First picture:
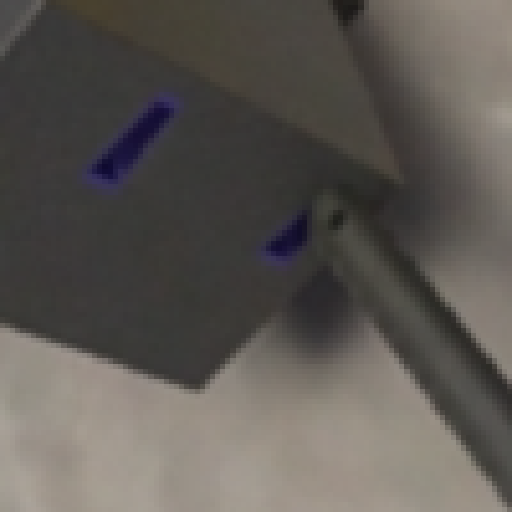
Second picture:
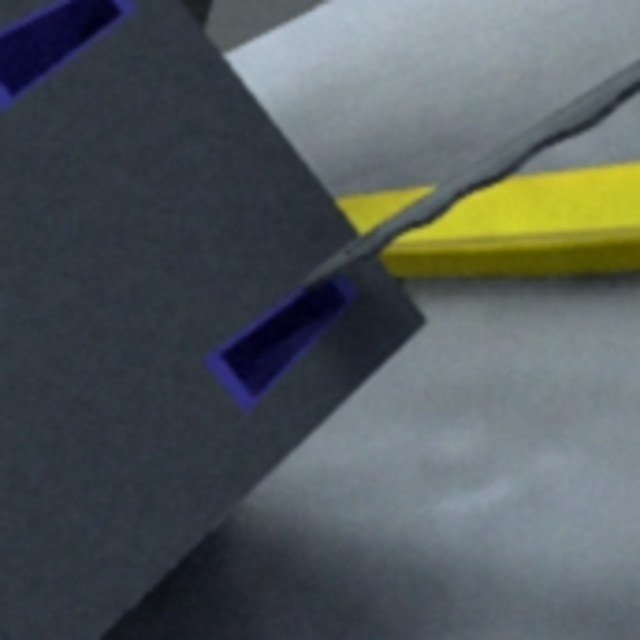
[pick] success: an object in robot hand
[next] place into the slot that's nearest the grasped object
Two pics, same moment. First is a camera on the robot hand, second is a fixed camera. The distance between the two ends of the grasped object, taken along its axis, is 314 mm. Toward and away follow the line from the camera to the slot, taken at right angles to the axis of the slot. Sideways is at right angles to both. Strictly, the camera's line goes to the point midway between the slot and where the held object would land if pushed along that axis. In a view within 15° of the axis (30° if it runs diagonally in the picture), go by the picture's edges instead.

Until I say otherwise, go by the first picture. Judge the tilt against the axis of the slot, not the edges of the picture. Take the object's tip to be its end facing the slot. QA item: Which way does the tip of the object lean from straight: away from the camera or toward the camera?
The tip leans 3° away from the camera.
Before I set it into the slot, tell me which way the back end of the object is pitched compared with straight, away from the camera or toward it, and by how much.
Toward the camera by 3°
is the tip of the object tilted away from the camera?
yes
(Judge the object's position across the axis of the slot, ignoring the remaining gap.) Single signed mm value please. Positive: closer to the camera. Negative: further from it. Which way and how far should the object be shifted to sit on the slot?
-5
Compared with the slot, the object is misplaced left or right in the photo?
Right
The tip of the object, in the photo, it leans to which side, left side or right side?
left
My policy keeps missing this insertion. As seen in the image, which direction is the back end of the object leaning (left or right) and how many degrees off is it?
Right, 11 degrees
